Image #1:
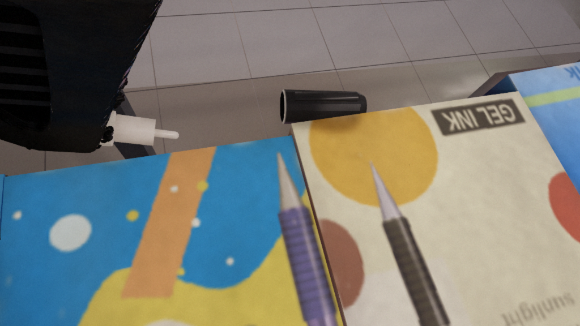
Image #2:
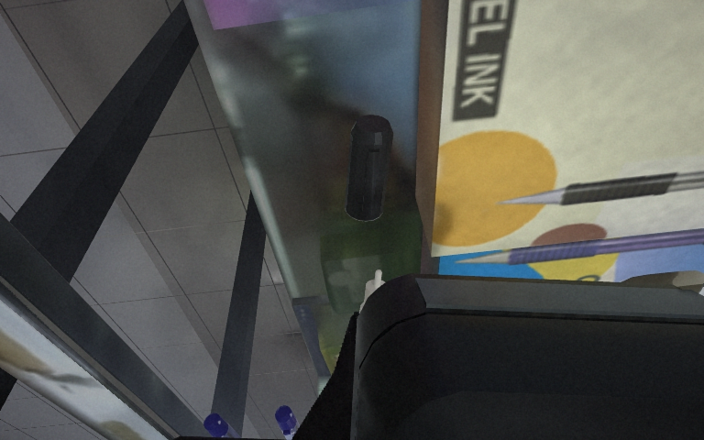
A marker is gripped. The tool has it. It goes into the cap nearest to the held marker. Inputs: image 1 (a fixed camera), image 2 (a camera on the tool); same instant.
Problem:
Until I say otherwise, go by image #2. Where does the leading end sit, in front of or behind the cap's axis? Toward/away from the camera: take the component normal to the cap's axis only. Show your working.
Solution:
Image #2: leading end at [378, 270], cap at [363, 208]
Image #1: leading end at [178, 135], cap at [282, 106]
Let g be the gap along the axis, d the offset away from image #2's camera, and s the offset to the right in image #2
s ≈ 6.7 mm
In image #2 it looks 19.2 mm out along the axis: 0.74 g - 0.67 d + 0.03 s = 19.2
In image #1 it looks 29.7 mm out along the axis: 0.99 g + 0.11 d - 0.1 s = 29.7
Solving: g = 30.1 mm, d = 4.9 mm
Answer: behind

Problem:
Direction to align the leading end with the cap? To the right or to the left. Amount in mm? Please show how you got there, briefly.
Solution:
Leading end at [378, 270], cap at [363, 208]
Gap along the axis ≈ 30.2 mm
Pushed straight in, it lands at [390, 199]
Its miss has a component of 25.1 px to the right
Scale that way ≈ 3.73 px/mm
Offset = 25.1 / 3.73 = 6.7 mm
Answer: left, 6.7 mm

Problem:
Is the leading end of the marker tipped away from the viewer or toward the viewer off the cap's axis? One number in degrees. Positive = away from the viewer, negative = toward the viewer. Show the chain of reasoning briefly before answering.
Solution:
Leading end at [378, 270]
10 mm back along its center line: [376, 294]
If it were straight, that would be at [375, 288]
The difference has a component of 6.0 px toward the viewer
At about 2.4 px/mm, that's 6.0 / 2.4 = 2.5 mm
Its tail end leans asin(2.5 / 10) = 14° that way, so its leading end points away from the viewer
Answer: 14
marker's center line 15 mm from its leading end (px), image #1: [120, 128]
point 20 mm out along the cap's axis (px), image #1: [214, 106]
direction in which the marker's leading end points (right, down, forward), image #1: [0.92, 0.10, 0.38]
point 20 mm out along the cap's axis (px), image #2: [358, 258]
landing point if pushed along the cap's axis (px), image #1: [282, 134]
